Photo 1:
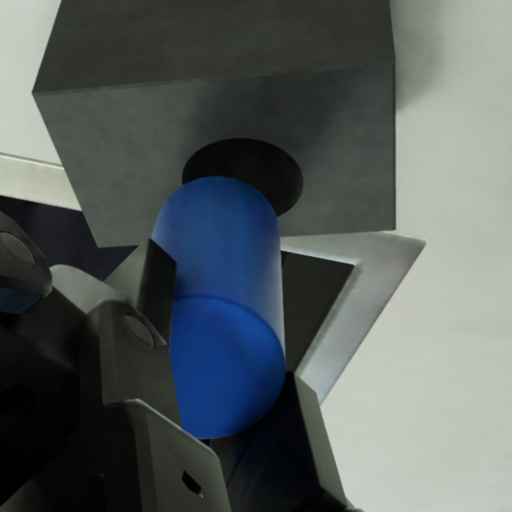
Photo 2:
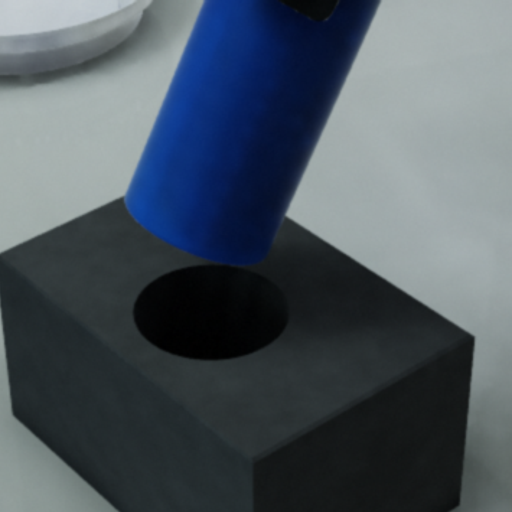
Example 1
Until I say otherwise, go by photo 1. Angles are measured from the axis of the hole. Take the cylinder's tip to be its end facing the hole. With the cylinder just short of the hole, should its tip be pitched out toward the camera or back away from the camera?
Out toward the camera
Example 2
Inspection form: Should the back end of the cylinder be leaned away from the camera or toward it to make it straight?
The back end should be leaned 26.1° away from the camera.
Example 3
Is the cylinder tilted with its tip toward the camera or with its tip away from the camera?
It's tilted 26.1° with its tip away from the camera.
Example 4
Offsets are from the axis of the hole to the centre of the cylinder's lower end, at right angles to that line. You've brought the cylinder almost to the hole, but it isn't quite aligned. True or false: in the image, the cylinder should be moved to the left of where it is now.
False
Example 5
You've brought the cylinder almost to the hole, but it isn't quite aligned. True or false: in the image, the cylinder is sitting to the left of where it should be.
True
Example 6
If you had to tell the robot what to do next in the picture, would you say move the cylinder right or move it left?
I'd say move it right.
